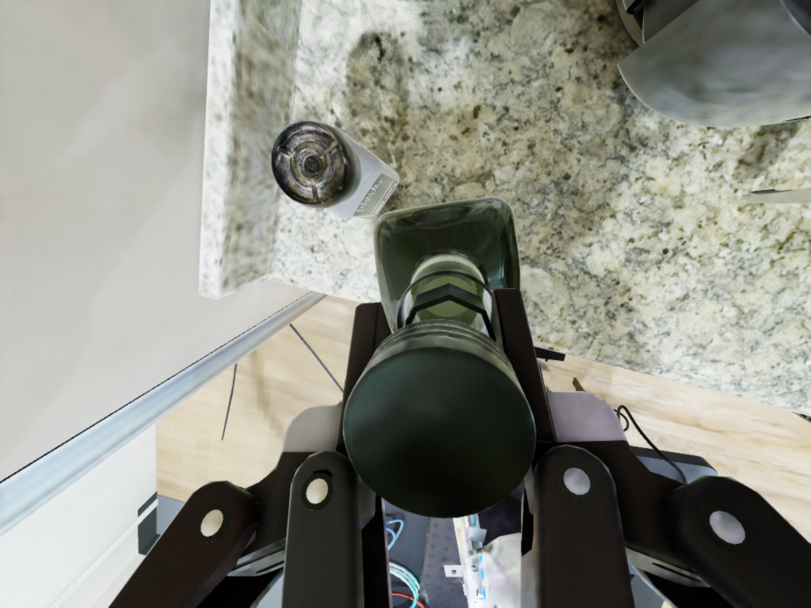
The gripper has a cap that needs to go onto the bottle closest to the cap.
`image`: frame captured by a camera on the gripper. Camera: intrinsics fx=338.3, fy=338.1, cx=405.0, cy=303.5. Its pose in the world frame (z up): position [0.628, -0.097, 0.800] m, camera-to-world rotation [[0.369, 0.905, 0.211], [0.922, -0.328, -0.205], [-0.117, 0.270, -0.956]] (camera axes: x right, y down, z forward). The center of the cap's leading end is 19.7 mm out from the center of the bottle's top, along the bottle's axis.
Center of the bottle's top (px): (447, 342)
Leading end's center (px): (438, 389)
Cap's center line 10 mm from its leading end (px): (437, 416)
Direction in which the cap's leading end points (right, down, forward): [0.12, -0.23, 0.97]
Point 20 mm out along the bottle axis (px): (447, 379)
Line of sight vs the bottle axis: 22°
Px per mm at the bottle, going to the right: 3.9
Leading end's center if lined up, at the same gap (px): (447, 378)
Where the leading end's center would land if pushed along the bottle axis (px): (440, 351)
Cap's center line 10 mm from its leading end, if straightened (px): (437, 418)
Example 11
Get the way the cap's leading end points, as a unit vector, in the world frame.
[0.04, -0.01, -1.00]
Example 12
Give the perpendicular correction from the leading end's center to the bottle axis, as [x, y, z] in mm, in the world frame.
[-1.8, 2.5, 0.0]
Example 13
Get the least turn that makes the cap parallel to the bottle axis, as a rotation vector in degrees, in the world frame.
[0, 2, 0]
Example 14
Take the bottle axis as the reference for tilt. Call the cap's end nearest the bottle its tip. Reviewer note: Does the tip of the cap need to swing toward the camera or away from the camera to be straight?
The tip needs to swing 3° toward the camera.
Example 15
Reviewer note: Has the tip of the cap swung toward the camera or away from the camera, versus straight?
The tip has swung 3° away from the camera.
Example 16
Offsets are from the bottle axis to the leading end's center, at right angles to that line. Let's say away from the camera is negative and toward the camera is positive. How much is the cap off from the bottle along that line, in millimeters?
-2.6 mm
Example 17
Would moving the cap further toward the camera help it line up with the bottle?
Yes
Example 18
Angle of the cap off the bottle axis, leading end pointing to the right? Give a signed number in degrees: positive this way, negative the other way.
0
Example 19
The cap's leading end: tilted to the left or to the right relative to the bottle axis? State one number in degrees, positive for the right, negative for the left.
0
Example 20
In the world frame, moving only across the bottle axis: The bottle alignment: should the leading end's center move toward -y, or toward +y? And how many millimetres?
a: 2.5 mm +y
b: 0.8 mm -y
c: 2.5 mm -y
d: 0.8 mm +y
a
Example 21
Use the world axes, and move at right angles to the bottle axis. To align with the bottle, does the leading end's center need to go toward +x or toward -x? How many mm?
1.8 mm -x
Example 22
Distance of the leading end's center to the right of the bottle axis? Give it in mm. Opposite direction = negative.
-1.7
